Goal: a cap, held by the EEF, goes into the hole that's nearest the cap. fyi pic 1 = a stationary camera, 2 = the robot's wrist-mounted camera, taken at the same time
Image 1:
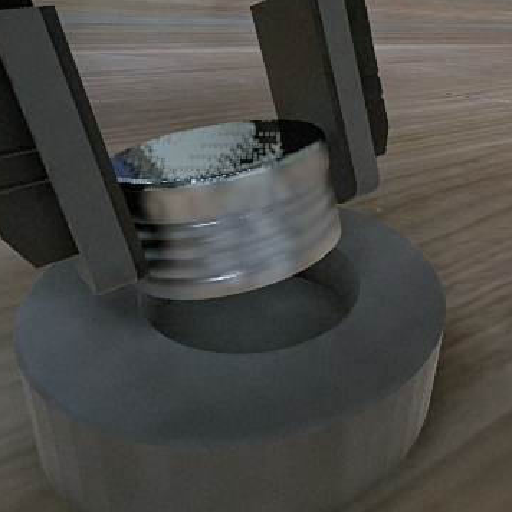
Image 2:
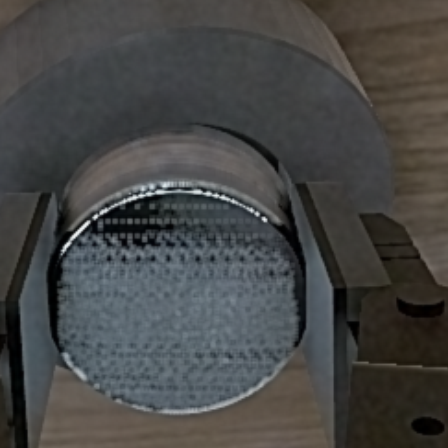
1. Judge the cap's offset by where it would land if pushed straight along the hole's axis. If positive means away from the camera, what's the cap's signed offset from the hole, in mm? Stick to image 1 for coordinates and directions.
+3 mm

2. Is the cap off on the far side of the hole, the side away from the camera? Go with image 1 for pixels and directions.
Yes

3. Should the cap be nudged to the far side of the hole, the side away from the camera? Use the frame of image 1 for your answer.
No

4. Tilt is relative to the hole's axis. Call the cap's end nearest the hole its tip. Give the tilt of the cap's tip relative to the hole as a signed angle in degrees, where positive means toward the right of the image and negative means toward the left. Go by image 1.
+12°

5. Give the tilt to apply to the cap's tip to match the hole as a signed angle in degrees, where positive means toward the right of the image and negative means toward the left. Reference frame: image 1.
-12°

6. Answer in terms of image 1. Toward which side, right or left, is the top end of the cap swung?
left

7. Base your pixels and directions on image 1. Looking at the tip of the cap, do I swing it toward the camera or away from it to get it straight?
Away

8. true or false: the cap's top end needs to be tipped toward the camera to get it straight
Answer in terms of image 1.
true

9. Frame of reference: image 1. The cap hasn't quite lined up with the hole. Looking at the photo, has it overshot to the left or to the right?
It has overshot to the left.

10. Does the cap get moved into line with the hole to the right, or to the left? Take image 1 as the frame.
right
